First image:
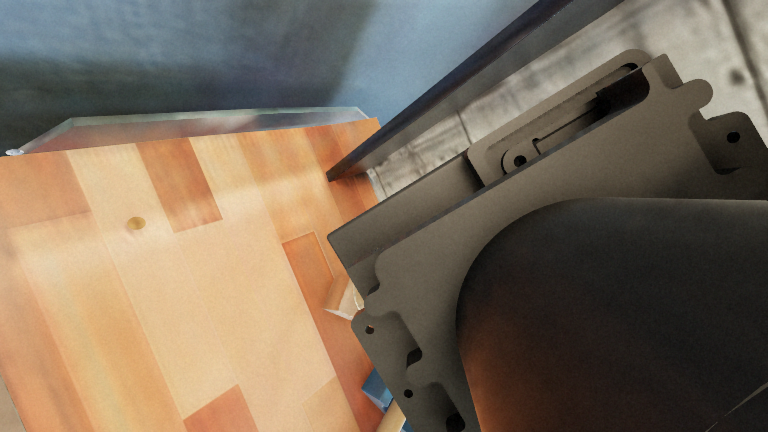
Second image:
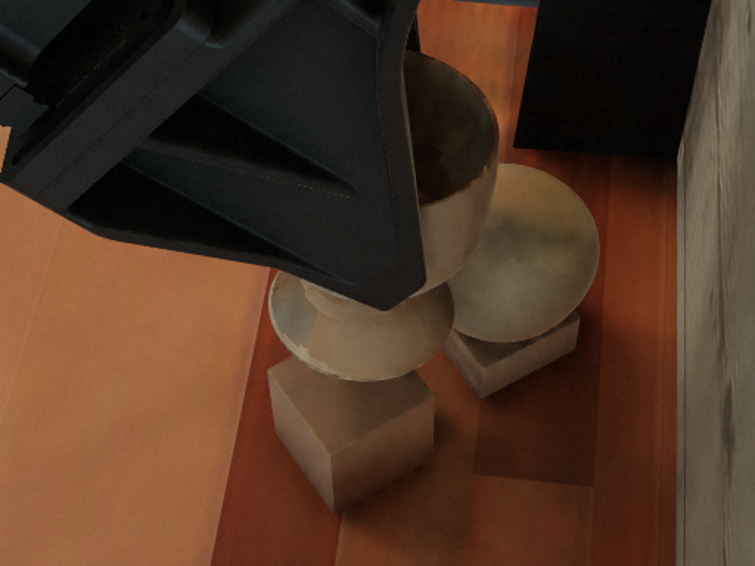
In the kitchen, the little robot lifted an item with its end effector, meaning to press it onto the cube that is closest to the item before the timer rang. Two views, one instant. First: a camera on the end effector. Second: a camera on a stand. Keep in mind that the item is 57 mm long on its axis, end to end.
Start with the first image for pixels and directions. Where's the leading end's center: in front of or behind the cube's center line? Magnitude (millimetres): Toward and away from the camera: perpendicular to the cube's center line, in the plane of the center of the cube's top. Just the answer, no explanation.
0.0 mm
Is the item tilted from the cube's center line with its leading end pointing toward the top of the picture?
No
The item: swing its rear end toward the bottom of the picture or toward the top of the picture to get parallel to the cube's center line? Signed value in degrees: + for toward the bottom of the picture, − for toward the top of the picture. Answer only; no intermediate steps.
8
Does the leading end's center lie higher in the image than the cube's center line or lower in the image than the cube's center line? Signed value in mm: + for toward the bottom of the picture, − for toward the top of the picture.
-5.3
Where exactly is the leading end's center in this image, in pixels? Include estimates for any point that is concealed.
(376, 291)
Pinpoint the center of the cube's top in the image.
(359, 298)
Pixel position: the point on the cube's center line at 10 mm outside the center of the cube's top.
(366, 298)
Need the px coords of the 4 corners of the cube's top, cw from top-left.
(352, 273), (379, 287), (367, 323), (337, 310)
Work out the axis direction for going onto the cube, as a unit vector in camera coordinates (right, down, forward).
[-0.58, 0.23, 0.78]
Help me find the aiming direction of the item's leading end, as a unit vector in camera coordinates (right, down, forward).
[-0.59, 0.35, 0.73]
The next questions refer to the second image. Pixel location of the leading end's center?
(361, 310)
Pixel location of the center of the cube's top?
(349, 381)
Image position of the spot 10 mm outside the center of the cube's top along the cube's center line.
(348, 359)
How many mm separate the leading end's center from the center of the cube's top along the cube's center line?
23.5 mm
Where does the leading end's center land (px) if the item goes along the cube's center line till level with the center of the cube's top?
(363, 366)
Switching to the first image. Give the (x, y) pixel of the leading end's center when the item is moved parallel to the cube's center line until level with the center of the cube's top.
(359, 291)
